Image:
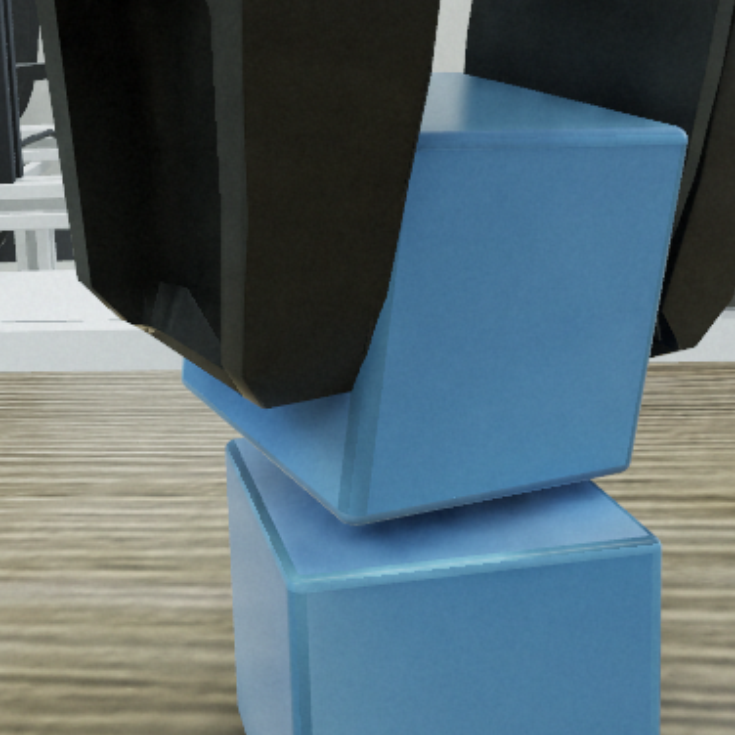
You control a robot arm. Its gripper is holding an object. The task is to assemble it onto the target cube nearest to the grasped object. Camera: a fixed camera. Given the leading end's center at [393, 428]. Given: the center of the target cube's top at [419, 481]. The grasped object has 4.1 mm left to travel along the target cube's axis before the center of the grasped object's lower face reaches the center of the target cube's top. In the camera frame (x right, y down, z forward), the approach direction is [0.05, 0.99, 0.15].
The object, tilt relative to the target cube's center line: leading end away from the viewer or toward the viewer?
Away
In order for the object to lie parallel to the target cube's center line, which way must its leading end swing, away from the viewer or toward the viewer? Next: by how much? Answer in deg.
3° toward
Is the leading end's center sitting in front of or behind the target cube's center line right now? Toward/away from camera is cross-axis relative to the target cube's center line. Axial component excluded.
Behind
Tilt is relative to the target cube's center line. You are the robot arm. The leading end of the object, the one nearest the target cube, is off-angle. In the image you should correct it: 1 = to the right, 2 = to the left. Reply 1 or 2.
1
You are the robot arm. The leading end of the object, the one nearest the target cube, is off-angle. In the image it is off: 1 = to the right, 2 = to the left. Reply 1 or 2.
2
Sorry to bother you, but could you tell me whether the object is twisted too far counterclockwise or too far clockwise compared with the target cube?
Counterclockwise
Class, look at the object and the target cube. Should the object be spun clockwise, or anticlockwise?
clockwise
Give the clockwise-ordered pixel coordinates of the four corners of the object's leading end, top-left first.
[174, 385], [425, 352], [636, 475], [348, 535]
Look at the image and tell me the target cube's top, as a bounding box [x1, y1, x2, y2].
[221, 407, 673, 584]
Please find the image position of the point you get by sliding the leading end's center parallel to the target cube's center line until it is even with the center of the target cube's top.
[395, 472]
